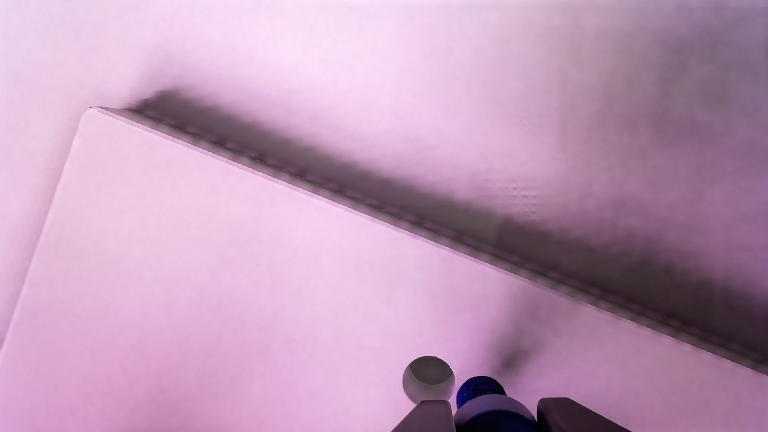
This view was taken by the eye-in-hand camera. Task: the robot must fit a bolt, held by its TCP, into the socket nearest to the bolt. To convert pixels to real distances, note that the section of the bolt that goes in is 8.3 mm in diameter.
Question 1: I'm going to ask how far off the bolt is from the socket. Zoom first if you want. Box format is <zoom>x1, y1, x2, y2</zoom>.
<zoom>380, 182, 630, 432</zoom>
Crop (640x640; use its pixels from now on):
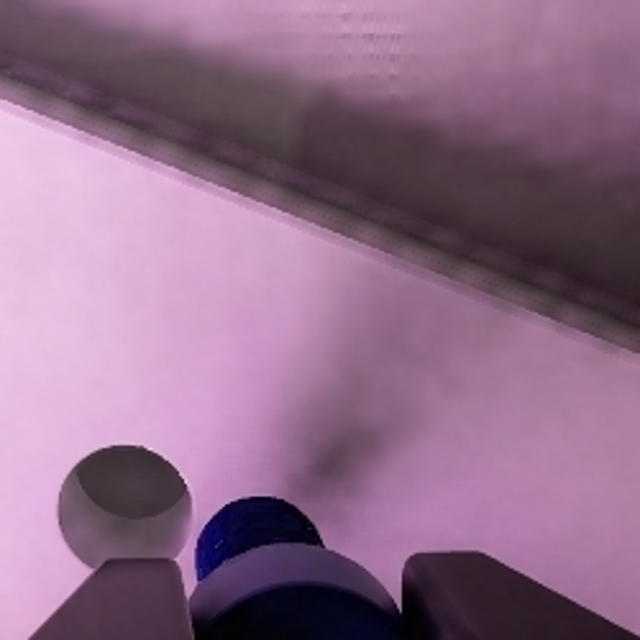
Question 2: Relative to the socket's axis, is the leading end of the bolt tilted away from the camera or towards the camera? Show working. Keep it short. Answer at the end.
If it were straight, the bolt would be seen about 17° from end-on
It's seen about 15° from end-on
Its back end leans 17 - 15 = 2° towards the camera, so its leading end points away from the camera
Answer: away
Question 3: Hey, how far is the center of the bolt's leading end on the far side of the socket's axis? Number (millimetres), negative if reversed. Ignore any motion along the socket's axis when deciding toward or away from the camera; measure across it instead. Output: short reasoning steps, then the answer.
Leading end at x=258, y=557, socket at x=125, y=511
Gap along the axis ≈ 6.7 mm
Pushed straight in, it lands at x=257, y=527
Its miss has a component of 6.2 px away from the camera
Scale that way ≈ 14.58 px/mm
Offset = 6.2 / 14.58 = 0.4 mm
Answer: 0.4
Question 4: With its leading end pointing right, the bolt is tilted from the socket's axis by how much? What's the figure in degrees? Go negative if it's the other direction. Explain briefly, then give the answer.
Leading end at x=258, y=557
10 mm back along its center line: x=271, y=602
If it were straight, that would be at x=261, y=608
The difference has a component of 9.1 px right
At about 17.12 px/mm, that's 9.1 / 17.12 = 0.5 mm
Its back end leans asin(0.5 / 10) = 3° that way, so its leading end points left
Answer: -3
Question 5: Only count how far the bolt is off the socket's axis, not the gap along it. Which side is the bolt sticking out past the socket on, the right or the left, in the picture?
right
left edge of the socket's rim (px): x=58, y=506
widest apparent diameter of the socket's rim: 134 px
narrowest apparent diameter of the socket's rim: 129 px
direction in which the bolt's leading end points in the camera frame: [0.05, -0.03, 1.00]
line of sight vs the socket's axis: 16°
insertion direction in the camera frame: [0.10, -0.07, 0.99]
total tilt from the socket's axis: 4°
